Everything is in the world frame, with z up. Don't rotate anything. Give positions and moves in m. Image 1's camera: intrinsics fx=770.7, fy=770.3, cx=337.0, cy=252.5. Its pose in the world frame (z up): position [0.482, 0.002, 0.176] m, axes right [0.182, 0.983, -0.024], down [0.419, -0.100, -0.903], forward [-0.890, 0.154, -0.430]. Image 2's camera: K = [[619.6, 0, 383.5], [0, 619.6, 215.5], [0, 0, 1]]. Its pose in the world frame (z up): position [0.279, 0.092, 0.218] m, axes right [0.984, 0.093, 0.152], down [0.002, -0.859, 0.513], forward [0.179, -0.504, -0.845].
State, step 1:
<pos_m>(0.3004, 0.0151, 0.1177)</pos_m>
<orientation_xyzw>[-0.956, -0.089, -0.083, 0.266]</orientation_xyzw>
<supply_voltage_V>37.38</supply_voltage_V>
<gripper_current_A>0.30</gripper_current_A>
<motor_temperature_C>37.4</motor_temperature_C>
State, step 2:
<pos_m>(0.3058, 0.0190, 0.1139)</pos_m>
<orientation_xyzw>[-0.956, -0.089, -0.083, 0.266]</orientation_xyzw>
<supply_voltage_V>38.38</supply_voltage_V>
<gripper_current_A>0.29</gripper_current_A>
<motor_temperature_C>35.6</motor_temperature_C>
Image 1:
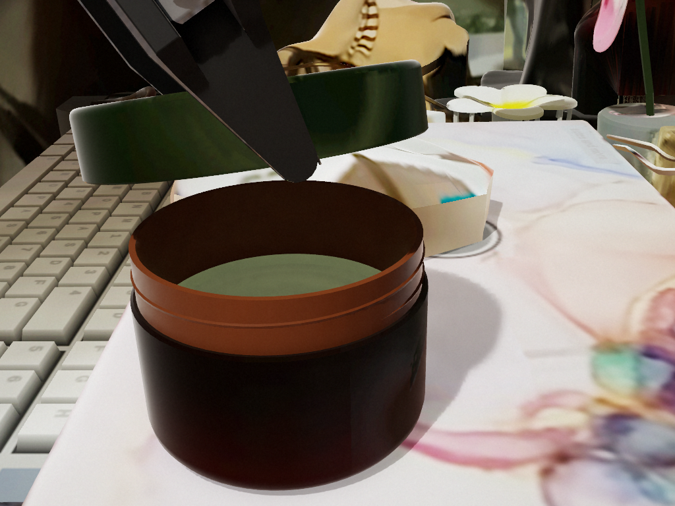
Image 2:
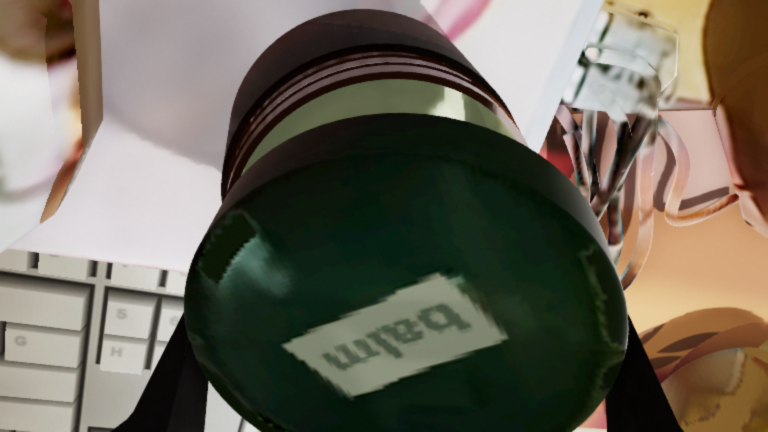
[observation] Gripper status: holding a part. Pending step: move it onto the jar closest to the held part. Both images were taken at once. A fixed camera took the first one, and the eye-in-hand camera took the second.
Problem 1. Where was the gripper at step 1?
(0.3004, 0.0151, 0.1177)
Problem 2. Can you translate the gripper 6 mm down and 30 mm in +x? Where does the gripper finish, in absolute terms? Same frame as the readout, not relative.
(0.3358, 0.0190, 0.1079)
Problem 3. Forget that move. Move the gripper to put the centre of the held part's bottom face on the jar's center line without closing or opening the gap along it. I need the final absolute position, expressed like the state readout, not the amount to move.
(0.3051, 0.0224, 0.1139)
